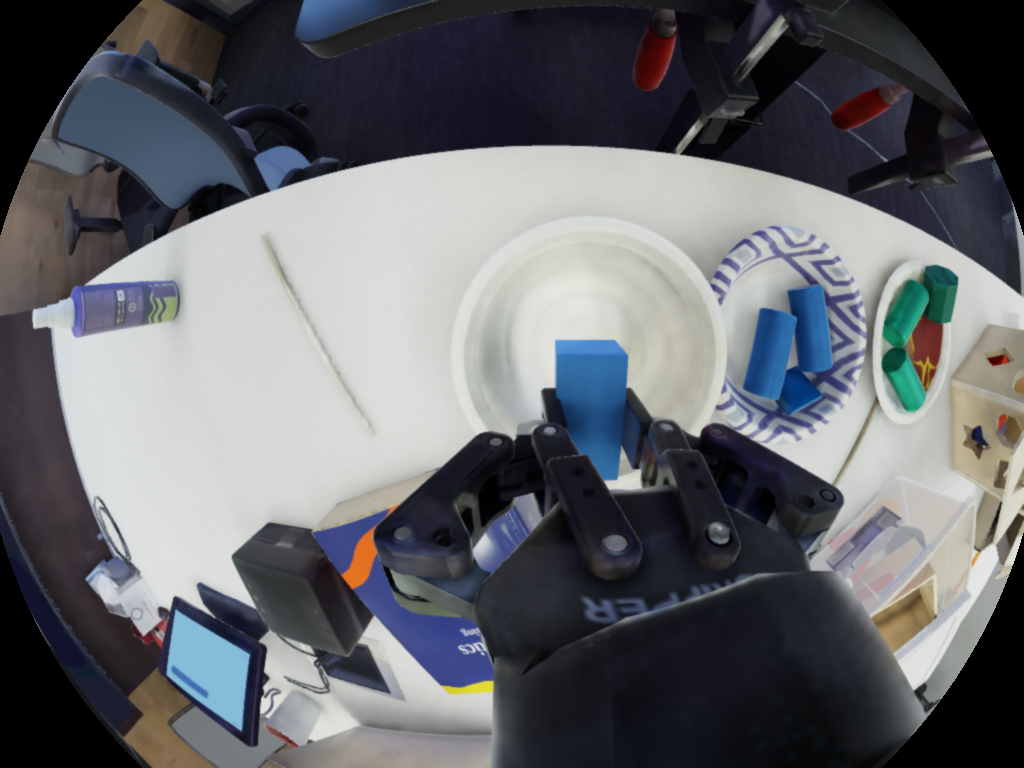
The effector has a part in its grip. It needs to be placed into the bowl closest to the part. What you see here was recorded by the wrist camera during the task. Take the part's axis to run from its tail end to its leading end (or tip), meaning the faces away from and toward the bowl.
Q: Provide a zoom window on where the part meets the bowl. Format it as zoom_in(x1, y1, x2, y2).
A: zoom_in(370, 130, 820, 580)
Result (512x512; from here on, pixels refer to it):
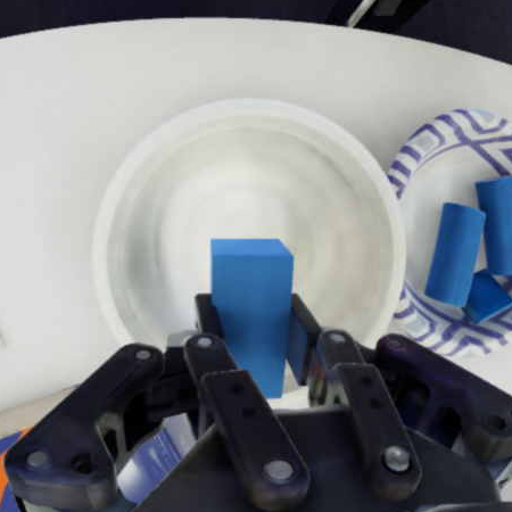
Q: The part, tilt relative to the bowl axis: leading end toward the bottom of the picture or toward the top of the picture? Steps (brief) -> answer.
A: Leading end at (243, 304)
20 mm back along its center line: (248, 322)
If it were straight, that would be at (246, 317)
The difference has a component of 5.2 px toward the bottom of the picture
At about 2.42 px/mm, that's 5.2 / 2.42 = 2.1 mm
Its tail end leans asin(2.1 / 20) = 6° that way, so its leading end points toward the top of the picture
Answer: Up
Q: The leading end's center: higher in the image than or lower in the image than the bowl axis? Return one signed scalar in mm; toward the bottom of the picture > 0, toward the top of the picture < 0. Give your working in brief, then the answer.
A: Leading end at (243, 304), bowl at (252, 263)
Gap along the axis ≈ 14.1 mm
Pushed straight in, it lands at (241, 297)
Its miss has a component of 34.2 px toward the bottom of the picture
Scale that way ≈ 2.09 px/mm
Offset = 34.2 / 2.09 = 16.4 mm
Answer: +16.4
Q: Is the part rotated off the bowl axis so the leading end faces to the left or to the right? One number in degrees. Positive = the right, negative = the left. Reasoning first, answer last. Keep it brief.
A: Leading end at (243, 304)
20 mm back along its center line: (248, 322)
If it were straight, that would be at (246, 317)
The difference has a component of 2.3 px to the right
At about 2.5 px/mm, that's 2.3 / 2.5 = 0.9 mm
Its tail end leans asin(0.9 / 20) = 3° that way, so its leading end points to the left
Answer: -3
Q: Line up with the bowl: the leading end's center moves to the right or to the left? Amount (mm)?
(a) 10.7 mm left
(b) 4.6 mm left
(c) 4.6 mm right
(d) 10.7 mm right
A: c
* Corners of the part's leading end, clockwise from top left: (210, 238), (279, 238), (271, 364), (209, 364)
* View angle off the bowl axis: 10°
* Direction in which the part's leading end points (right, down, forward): [0.09, -0.32, 0.94]
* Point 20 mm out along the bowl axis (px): (256, 270)
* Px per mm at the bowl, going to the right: 2.1
